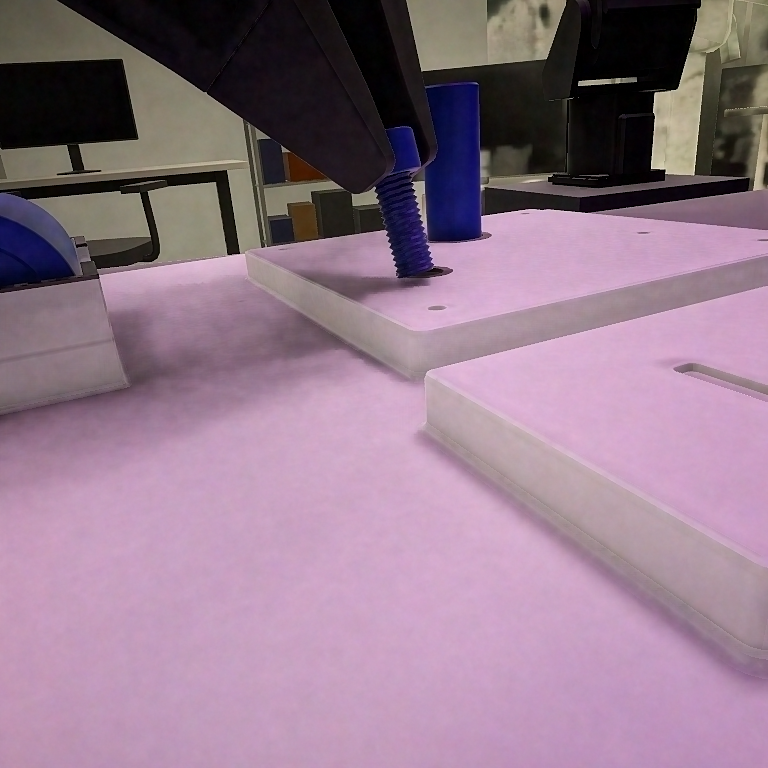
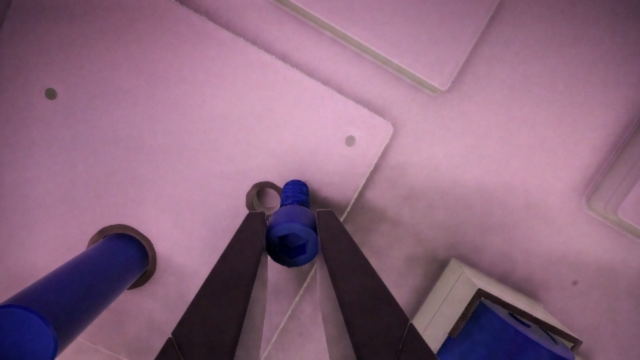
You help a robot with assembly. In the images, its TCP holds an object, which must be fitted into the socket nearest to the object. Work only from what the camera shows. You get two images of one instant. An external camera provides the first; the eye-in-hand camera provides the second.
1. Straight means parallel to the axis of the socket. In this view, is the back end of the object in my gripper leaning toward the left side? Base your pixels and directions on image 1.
Yes
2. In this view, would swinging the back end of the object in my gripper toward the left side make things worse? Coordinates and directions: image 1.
Yes
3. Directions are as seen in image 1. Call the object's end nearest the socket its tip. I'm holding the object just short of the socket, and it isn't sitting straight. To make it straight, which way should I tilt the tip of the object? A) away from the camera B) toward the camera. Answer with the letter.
A
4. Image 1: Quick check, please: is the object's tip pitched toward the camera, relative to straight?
Yes
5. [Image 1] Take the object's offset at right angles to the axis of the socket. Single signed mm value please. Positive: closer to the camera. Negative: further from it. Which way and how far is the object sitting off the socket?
9.8
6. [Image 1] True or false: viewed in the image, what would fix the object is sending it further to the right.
True
